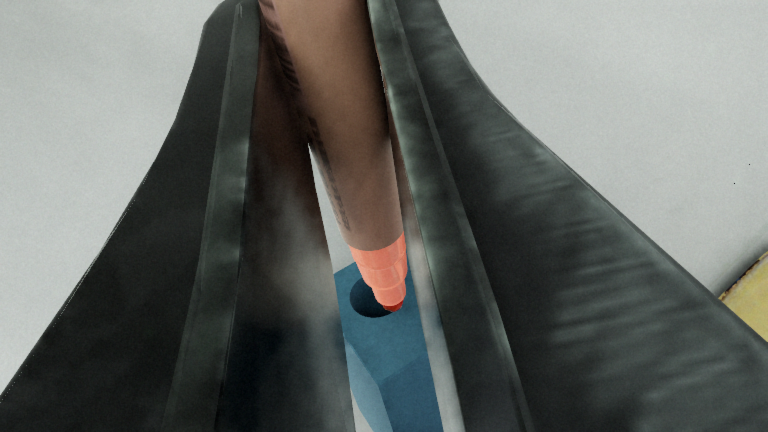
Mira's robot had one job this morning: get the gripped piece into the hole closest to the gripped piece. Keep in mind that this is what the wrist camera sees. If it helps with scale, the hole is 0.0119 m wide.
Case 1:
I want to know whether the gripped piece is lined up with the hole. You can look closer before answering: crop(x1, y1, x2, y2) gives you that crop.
crop(260, 132, 560, 432)
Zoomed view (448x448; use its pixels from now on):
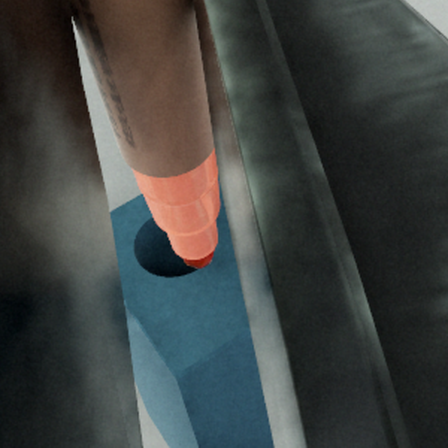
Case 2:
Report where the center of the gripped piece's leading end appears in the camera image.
[201, 262]
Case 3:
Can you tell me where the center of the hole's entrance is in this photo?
[175, 241]
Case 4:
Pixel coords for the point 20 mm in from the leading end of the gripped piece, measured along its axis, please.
[178, 173]
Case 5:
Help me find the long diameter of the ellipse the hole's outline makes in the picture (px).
84
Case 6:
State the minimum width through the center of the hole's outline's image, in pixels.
67
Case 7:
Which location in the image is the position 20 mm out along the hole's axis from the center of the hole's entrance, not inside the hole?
[148, 144]
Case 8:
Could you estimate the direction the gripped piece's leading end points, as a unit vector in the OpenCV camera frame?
[0.15, 0.63, 0.76]
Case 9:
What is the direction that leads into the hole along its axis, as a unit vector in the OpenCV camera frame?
[0.16, 0.70, 0.70]
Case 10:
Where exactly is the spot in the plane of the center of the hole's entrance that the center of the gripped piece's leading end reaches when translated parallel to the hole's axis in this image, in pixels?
[205, 275]
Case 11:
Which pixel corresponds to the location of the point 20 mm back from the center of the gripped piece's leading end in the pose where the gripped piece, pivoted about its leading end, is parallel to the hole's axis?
[177, 161]
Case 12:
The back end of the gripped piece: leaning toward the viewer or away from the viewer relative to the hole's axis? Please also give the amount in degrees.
5 deg toward
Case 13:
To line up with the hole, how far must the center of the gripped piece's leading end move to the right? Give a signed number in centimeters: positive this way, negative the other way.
-0.28
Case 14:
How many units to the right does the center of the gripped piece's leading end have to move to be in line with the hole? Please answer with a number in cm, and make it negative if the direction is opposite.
-0.28
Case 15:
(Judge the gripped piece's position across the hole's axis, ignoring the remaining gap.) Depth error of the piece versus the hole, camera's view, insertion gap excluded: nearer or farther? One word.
nearer
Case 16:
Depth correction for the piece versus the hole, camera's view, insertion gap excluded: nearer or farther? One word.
farther
